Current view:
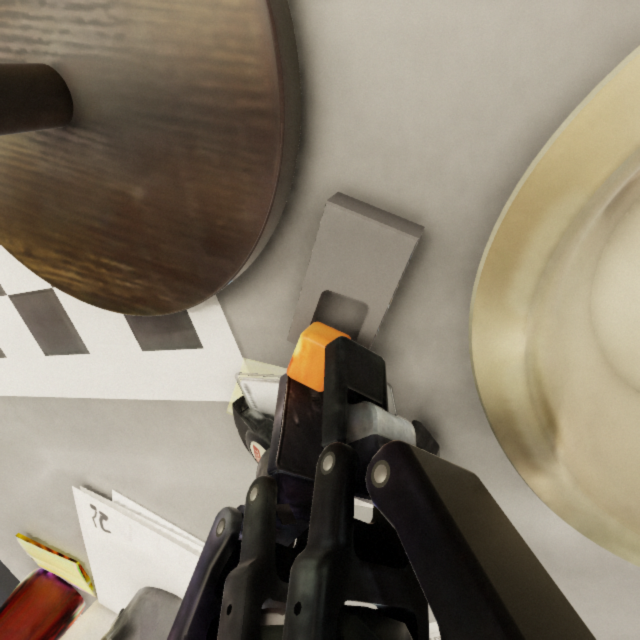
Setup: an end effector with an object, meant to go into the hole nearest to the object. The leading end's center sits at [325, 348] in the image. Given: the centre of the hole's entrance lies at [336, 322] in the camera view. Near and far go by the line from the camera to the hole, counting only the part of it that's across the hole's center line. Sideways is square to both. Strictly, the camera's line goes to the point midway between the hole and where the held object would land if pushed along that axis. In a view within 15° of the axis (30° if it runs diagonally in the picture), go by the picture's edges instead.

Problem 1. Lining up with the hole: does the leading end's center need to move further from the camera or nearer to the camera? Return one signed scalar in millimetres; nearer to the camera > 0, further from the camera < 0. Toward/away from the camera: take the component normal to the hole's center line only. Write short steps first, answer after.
Leading end at [325, 348], hole at [336, 322]
Gap along the axis ≈ 2.5 mm
Pushed straight in, it lands at [328, 345]
Its miss has a component of 24.2 px further from the camera
Scale that way ≈ 2.17 px/mm
Offset = 24.2 / 2.17 = 11.2 mm
Answer: +11.2
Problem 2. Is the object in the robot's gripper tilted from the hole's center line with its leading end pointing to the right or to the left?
Right
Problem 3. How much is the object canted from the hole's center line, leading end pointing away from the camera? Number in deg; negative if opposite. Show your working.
Leading end at [325, 348]
10 mm back along its center line: [313, 360]
If it were straight, that would be at [315, 364]
The difference has a component of 1.5 px nearer to the camera
At about 2.13 px/mm, that's 1.5 / 2.13 = 0.7 mm
Its rear end leans asin(0.7 / 10) = 4° that way, so its leading end points further from the camera
Answer: +4
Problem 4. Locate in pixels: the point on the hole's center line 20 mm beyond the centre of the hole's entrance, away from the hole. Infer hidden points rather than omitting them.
[316, 352]
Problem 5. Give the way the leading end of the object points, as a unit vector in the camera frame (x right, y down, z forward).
[0.45, -0.35, 0.82]
